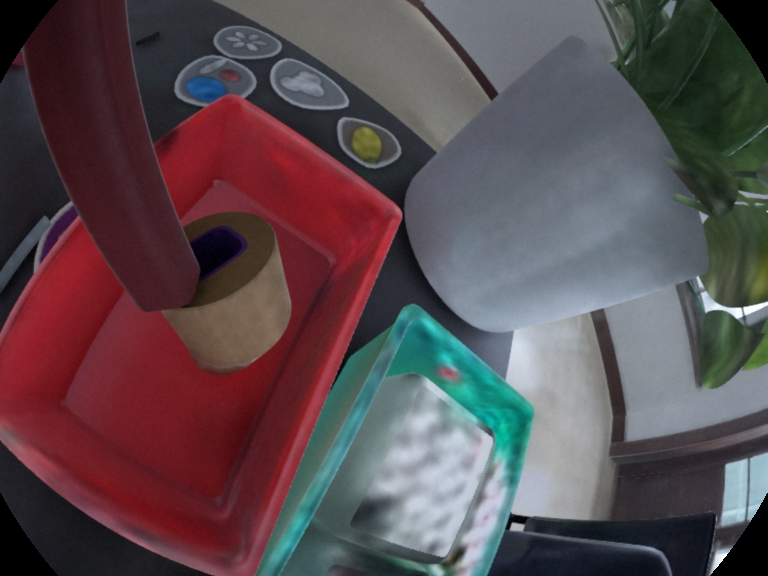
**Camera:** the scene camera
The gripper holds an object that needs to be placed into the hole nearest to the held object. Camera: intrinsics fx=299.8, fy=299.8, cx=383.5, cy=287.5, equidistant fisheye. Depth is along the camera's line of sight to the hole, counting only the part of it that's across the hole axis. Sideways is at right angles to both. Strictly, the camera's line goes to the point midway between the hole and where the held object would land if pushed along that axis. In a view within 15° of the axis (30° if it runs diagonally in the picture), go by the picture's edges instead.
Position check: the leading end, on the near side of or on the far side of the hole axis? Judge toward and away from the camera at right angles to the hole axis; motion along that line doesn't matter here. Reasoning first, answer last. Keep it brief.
Leading end at x=168, y=286, hole at x=207, y=251
Gap along the axis ≈ 0.7 mm
Pushed straight in, it lands at x=170, y=288
Its miss has a component of 13.1 px to the near side
Scale that way ≈ 2.32 px/mm
Offset = 13.1 / 2.32 = 5.6 mm
Final answer: Near side
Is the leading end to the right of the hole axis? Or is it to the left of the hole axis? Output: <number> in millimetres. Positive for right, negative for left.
-13.0
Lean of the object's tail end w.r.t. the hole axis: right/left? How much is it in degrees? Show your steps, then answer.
Leading end at x=168, y=286
30 mm back along its center line: x=114, y=177
If it were straight, that would be at x=116, y=175
The difference has a component of 2.2 px left
At about 5.09 px/mm, that's 2.2 / 5.09 = 0.4 mm
Its tail end leans asin(0.4 / 30) = 1° that way, so its leading end points right
Final answer: 1 degree left
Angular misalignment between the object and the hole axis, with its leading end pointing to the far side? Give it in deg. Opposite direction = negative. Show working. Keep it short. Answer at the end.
If it were straight, the object would be seen about 53° from end-on
It's seen about 52° from end-on
Its tail end leans 53 - 52 = 1° to the near side, so its leading end points to the far side
Final answer: 1
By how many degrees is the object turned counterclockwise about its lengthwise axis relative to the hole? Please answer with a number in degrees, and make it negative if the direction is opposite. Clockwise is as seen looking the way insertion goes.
-40
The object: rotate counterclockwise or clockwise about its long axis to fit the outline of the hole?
Counterclockwise
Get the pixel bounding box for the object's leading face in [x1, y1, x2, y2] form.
[139, 262, 199, 312]
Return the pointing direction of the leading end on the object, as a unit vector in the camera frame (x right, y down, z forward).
[-0.08, 0.65, 0.75]
